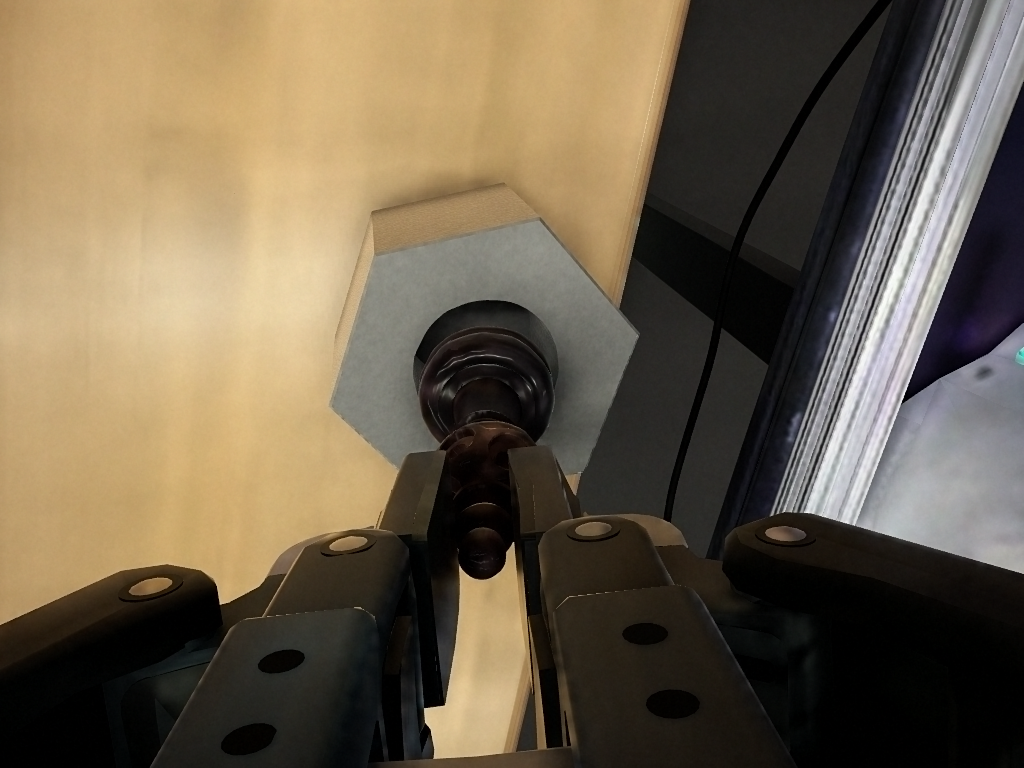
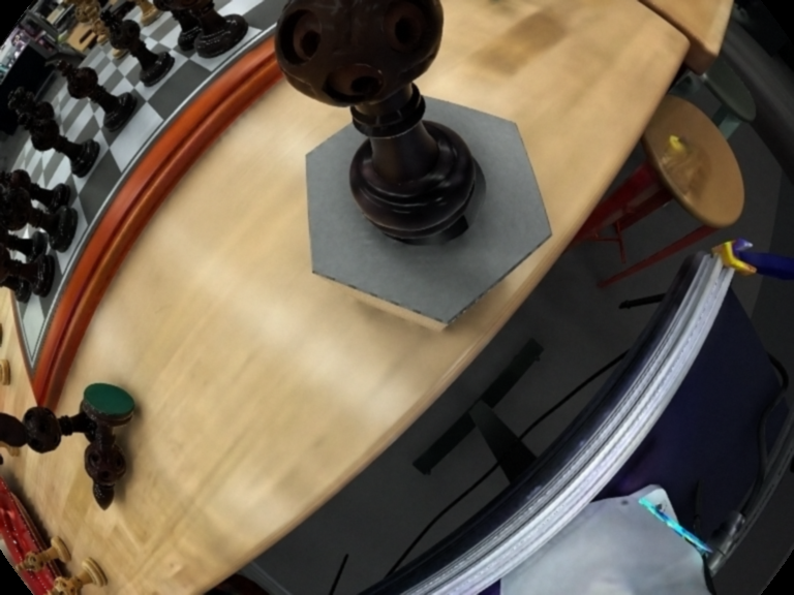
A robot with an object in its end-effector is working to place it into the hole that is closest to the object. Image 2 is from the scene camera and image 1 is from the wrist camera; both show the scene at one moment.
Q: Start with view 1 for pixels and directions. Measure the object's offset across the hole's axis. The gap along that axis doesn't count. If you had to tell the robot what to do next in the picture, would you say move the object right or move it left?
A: I'd say move it right.

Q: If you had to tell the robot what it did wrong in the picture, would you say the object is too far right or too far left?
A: I'd say it's too far left.

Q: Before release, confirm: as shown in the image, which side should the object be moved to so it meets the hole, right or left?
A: Right

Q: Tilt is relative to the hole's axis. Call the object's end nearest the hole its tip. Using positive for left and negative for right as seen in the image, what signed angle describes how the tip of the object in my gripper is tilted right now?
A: -7.7°

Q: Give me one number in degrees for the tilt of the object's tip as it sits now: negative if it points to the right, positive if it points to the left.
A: -7.7°

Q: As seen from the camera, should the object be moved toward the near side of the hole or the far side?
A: near

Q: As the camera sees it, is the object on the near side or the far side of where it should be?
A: the far side

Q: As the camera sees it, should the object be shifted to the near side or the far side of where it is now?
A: the near side
